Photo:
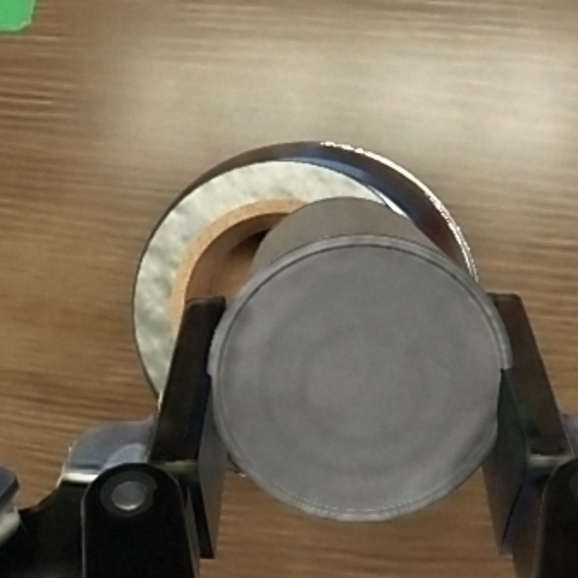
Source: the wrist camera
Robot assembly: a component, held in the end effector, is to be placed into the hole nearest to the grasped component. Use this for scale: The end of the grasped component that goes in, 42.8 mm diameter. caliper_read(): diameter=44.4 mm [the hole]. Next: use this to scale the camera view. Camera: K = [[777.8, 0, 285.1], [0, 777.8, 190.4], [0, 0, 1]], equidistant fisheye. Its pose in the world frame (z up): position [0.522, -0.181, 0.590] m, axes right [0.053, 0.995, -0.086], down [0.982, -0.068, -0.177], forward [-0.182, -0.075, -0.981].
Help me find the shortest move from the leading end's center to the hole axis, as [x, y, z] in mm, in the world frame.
[2.2, -15.0, 0.0]
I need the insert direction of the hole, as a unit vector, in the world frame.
[0.00, 0.00, -1.00]
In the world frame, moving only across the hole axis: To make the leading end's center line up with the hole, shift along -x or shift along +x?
+x
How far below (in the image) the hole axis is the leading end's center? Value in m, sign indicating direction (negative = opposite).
-0.0030
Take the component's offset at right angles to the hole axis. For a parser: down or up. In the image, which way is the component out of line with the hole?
up
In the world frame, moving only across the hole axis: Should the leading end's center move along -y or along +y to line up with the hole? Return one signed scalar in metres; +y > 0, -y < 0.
-0.0150
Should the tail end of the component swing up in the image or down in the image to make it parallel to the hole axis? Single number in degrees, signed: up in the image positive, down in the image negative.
+14
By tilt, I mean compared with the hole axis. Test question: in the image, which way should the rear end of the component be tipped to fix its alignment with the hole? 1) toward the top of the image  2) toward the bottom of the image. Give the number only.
1
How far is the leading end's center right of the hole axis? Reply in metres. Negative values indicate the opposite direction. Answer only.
+0.0148
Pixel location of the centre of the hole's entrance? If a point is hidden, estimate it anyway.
(279, 309)
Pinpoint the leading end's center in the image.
(344, 294)
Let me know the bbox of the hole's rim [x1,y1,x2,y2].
[184, 212, 377, 406]
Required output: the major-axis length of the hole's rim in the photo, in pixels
194
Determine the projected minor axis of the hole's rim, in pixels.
193
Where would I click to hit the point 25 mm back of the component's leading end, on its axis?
(349, 321)
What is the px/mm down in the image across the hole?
4.4
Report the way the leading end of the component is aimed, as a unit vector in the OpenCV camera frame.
[0.04, -0.07, 1.00]
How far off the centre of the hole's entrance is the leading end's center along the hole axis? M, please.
Hard to tell from nearly end-on: probably 0.0010 to 0.0200 m. A look from the side would help.
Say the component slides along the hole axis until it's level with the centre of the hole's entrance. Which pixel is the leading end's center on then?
(345, 295)
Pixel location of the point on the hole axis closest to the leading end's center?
(276, 308)
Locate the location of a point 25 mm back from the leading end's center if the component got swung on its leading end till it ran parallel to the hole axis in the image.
(343, 288)
